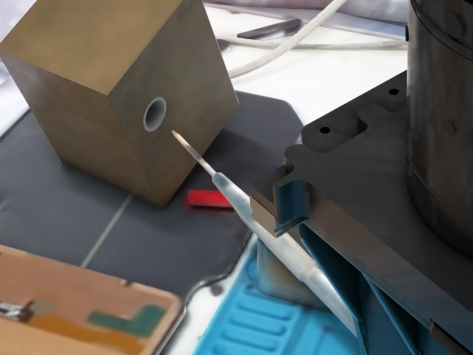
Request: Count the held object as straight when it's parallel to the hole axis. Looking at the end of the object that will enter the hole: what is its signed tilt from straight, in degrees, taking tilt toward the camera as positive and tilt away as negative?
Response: -7.3°
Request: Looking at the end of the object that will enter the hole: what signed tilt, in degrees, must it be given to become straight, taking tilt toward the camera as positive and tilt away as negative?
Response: 7.3°
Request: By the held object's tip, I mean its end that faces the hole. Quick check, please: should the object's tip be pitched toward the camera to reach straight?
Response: Yes
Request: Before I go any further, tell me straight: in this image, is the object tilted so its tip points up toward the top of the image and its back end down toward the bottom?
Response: Yes
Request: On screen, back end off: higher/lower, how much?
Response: Lower, 18.4°
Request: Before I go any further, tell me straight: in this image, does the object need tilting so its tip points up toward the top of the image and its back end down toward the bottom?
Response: No
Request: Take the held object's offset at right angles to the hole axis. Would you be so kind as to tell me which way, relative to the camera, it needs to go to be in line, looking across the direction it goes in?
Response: Toward the camera
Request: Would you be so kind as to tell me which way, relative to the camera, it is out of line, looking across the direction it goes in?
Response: Away from the camera
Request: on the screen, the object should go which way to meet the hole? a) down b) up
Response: b
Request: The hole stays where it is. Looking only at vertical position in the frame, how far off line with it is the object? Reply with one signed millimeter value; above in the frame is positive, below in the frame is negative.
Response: -2.8 mm
